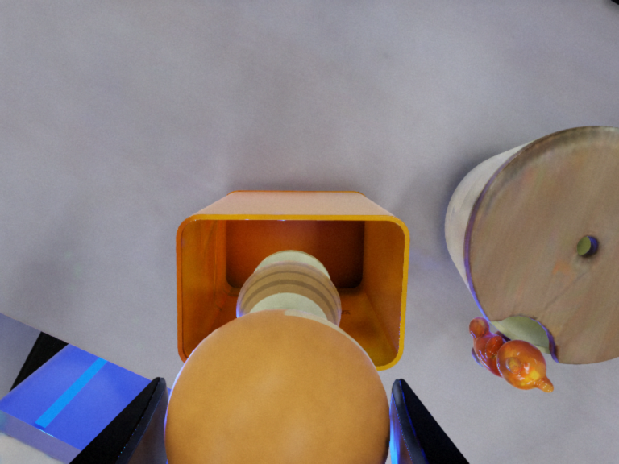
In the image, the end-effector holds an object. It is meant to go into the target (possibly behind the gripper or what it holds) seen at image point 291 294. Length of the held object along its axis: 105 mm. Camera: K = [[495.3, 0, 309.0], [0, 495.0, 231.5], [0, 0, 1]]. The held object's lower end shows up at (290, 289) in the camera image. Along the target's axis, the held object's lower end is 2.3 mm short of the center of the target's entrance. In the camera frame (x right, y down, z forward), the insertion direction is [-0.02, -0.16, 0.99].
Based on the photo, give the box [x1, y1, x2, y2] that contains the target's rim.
[178, 218, 405, 366]
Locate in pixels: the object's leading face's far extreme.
(288, 328)
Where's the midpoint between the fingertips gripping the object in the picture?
(280, 397)
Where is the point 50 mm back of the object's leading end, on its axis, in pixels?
(285, 349)
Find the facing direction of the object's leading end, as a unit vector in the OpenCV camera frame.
[-0.01, -0.21, 0.98]
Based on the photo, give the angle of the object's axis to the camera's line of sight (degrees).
19°
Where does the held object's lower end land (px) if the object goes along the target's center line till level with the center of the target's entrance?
(291, 288)
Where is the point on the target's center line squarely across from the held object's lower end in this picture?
(291, 296)
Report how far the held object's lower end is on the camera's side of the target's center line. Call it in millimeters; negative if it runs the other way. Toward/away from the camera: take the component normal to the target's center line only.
2.5
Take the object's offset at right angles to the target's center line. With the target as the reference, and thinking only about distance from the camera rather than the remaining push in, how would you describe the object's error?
Closer to the camera than the target
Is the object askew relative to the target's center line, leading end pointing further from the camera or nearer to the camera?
Nearer
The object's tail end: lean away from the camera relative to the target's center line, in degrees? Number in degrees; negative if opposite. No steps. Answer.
3
